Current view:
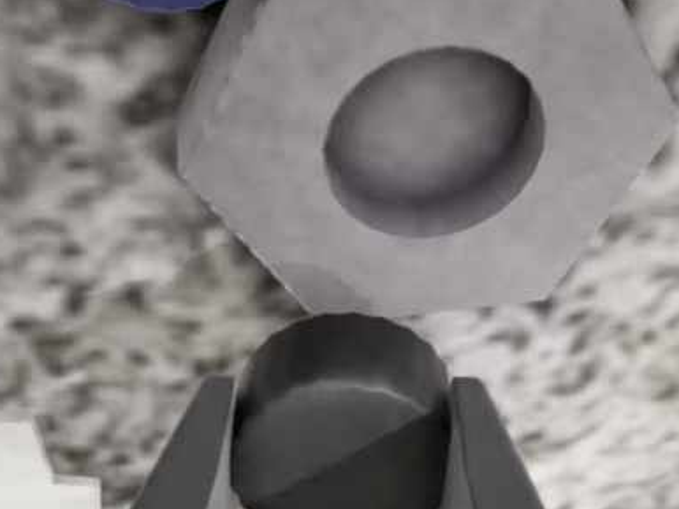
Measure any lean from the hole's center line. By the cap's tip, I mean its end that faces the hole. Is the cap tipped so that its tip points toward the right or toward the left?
Its tip points toward the right.
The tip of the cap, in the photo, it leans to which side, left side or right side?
right
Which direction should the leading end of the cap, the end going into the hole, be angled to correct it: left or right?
left
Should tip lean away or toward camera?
toward
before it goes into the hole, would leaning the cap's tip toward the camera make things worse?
no
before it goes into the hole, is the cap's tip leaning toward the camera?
no
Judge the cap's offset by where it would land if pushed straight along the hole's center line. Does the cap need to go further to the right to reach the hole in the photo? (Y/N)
Y
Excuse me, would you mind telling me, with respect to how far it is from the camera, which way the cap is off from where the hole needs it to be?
Too far from the camera
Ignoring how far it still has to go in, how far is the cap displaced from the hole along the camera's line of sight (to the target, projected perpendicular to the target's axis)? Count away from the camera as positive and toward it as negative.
+14.5 mm
